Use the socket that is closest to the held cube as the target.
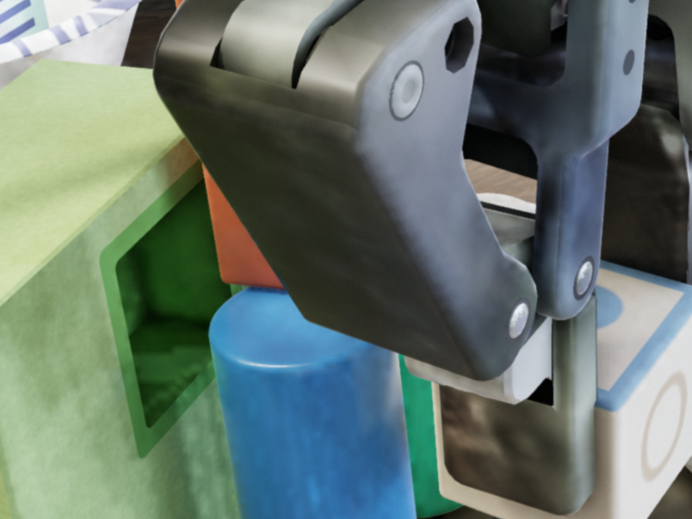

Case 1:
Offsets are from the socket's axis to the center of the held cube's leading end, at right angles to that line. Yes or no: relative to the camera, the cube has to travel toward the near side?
Yes
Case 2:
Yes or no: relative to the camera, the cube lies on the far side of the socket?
Yes
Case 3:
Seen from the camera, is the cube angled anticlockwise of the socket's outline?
Yes
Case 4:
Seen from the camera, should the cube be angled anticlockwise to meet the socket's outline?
No
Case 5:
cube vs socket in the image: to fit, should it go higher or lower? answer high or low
high
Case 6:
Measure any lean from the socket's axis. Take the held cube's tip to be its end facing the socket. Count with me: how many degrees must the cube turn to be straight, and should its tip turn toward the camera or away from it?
3 degrees, toward the camera.
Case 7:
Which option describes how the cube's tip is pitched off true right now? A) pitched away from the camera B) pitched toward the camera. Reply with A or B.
A
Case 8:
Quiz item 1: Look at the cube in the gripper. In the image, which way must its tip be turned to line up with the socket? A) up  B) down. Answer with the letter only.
B
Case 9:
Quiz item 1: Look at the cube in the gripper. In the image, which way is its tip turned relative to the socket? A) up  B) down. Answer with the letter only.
A
